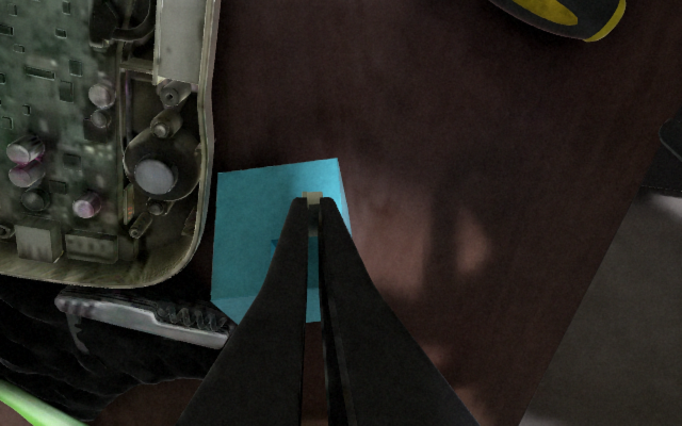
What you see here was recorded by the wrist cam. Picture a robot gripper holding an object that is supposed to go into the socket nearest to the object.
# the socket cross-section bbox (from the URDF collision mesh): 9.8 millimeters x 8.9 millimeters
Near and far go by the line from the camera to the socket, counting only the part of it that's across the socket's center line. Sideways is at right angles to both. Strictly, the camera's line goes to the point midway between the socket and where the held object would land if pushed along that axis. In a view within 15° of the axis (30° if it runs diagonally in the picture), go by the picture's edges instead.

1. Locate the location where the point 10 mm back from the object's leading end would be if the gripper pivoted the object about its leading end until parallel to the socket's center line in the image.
(304, 215)

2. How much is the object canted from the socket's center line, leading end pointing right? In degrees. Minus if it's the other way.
-11

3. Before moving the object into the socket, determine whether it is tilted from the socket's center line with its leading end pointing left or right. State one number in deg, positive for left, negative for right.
11

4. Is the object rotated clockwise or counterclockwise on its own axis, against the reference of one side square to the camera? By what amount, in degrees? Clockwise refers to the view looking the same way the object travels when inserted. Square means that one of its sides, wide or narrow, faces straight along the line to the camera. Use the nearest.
8 degrees counterclockwise

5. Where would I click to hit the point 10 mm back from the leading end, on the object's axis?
(312, 213)

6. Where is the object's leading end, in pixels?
(311, 232)

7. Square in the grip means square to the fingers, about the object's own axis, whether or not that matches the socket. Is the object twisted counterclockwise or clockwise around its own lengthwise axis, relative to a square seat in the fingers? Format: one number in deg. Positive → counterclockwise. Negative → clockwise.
4

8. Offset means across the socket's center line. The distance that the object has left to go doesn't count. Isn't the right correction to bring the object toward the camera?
No

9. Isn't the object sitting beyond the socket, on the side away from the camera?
No

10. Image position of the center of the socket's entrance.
(286, 251)

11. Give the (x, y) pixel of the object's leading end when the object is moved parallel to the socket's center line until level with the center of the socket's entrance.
(318, 251)

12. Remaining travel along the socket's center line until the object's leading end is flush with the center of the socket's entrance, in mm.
13.5 mm
